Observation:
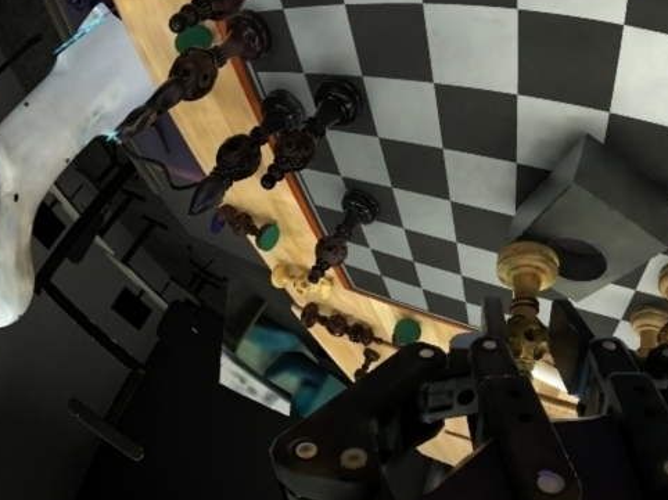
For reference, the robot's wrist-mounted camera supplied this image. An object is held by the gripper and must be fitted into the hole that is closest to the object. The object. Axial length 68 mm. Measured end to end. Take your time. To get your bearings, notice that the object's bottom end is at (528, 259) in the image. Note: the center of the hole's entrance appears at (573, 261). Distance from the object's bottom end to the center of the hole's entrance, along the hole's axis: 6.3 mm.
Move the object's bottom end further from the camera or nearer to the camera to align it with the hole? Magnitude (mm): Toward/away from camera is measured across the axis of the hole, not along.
Nearer, 1 mm
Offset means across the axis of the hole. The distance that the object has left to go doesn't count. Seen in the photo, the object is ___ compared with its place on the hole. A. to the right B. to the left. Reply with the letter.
B
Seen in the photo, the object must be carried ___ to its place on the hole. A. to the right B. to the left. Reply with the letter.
A
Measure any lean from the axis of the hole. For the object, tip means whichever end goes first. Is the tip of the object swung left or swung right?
It's swung left.
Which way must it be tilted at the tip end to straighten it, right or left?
right
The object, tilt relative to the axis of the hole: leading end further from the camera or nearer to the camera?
Further
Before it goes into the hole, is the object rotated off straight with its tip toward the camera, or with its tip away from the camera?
It's rotated with its tip away from the camera.
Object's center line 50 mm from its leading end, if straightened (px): (491, 356)
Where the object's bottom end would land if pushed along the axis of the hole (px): (532, 249)
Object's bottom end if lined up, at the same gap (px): (570, 271)
